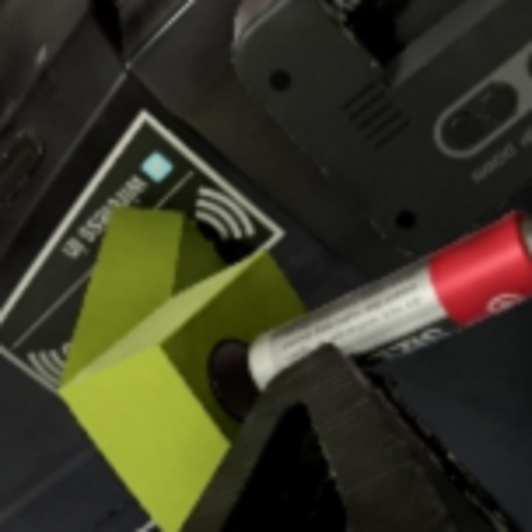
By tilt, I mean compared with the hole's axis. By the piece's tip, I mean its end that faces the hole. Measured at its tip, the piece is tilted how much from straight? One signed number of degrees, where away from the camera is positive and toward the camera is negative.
-2°

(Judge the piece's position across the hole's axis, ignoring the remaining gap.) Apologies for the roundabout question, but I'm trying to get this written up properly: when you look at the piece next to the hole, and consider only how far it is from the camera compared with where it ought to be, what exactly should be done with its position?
Move it closer to the camera

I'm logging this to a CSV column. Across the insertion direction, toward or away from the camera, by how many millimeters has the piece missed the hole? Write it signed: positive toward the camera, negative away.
-3.0
